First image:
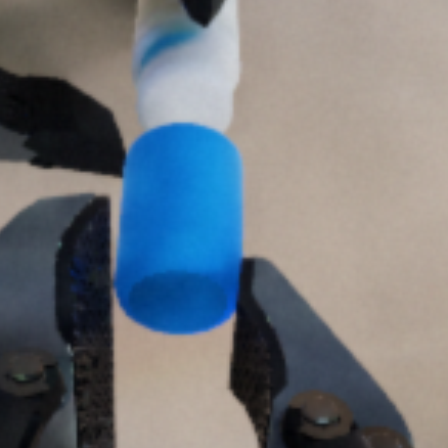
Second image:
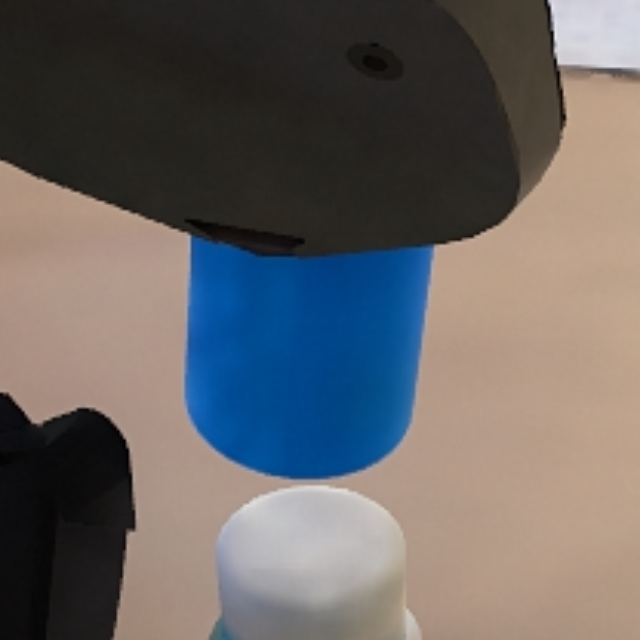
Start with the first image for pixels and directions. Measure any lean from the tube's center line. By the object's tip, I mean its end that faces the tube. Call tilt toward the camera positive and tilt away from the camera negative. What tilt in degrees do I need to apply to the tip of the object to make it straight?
-6.4°

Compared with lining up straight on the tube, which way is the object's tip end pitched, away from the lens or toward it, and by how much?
Toward the lens, 6.4°
